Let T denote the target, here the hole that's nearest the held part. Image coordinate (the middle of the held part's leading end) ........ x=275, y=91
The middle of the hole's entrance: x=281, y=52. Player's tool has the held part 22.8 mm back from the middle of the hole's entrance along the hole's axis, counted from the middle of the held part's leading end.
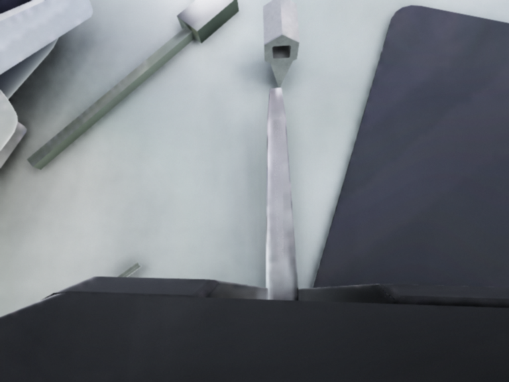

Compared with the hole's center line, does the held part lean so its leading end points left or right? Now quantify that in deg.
0 degrees
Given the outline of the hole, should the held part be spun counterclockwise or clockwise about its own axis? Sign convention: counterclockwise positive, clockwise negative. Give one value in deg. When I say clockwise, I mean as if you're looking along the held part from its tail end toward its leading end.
-4
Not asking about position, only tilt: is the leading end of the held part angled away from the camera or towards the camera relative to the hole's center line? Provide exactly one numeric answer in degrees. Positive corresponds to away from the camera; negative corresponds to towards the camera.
-3
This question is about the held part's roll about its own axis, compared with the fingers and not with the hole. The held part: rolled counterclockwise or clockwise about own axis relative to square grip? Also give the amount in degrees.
Counterclockwise, 2 degrees
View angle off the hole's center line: 44 degrees
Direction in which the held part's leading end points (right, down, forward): [-0.01, -0.98, 0.21]
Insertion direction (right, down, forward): [-0.01, -0.97, 0.25]
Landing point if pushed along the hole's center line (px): x=274, y=52
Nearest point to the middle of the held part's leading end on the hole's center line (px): x=283, y=90
